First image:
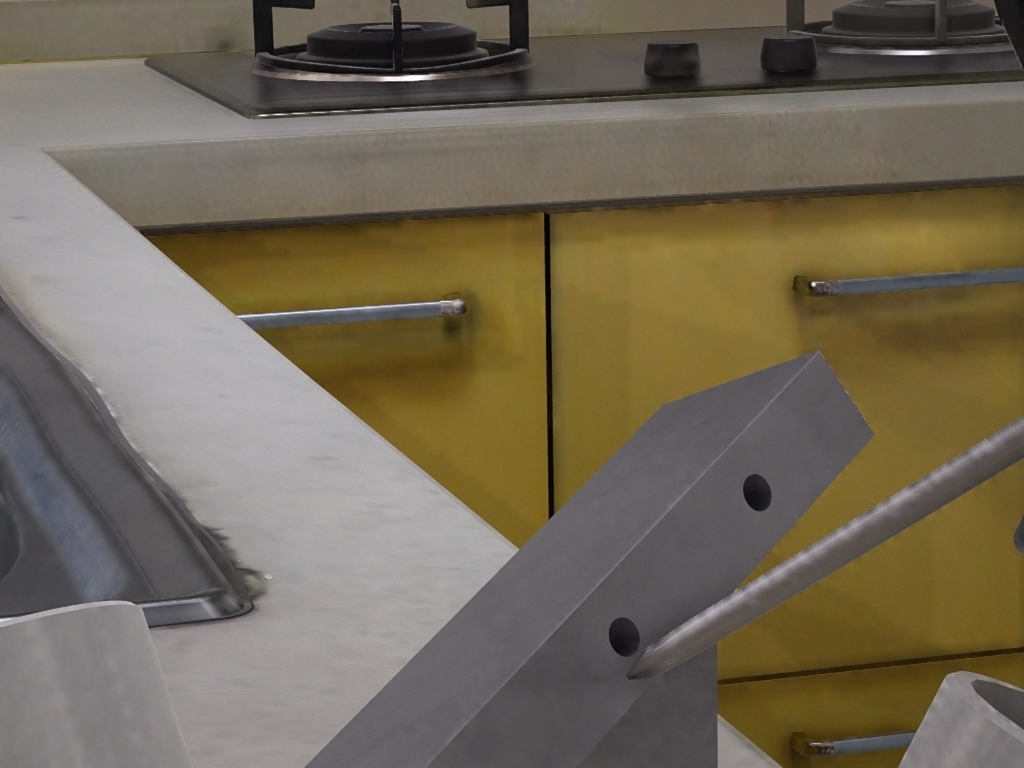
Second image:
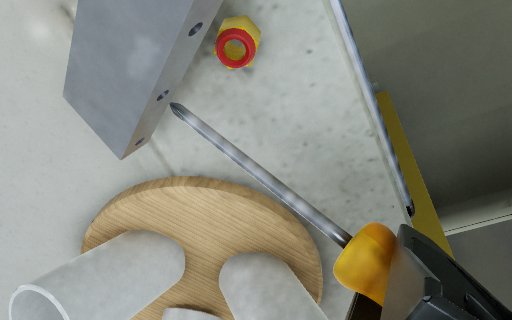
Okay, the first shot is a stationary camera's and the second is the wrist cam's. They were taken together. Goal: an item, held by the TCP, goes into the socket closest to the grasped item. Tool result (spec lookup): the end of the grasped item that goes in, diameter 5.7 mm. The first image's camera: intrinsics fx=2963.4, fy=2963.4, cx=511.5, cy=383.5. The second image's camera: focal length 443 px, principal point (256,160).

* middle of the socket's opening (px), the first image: (624,637)
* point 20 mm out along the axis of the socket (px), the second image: (192,128)
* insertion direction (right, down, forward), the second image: [-0.67, -0.74, 0.03]
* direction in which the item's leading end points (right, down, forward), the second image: [-0.73, -0.56, 0.39]
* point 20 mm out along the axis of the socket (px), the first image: (699,617)
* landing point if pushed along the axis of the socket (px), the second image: (166,98)
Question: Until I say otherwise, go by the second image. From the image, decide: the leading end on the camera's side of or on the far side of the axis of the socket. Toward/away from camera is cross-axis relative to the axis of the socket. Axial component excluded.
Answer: far side
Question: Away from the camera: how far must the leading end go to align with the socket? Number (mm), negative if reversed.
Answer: -7.8
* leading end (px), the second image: (169,103)
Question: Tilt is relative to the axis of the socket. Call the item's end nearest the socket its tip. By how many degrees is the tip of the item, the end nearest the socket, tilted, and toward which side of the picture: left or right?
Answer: 8° to the left
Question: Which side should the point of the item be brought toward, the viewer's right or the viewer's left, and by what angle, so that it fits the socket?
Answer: The viewer's right, 8°
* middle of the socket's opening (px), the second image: (162,95)
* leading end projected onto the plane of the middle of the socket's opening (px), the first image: (618,679)
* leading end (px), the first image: (627,676)
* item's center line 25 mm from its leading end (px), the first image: (738,609)
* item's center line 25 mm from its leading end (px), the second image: (207,132)
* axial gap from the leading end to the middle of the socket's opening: 2.7 mm
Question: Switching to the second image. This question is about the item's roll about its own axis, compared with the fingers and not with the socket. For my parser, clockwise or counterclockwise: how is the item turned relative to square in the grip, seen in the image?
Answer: counterclockwise
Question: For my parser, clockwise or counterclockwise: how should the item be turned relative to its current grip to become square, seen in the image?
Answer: clockwise
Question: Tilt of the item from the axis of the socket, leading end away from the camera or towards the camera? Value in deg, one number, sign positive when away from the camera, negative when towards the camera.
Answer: +22
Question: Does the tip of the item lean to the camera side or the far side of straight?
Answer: It leans to the far side, by 22°.
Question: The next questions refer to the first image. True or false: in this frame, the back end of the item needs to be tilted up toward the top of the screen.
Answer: False
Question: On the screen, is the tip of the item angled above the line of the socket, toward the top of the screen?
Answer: No
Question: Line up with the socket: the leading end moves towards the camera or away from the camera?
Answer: away
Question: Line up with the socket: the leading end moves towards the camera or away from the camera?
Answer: away
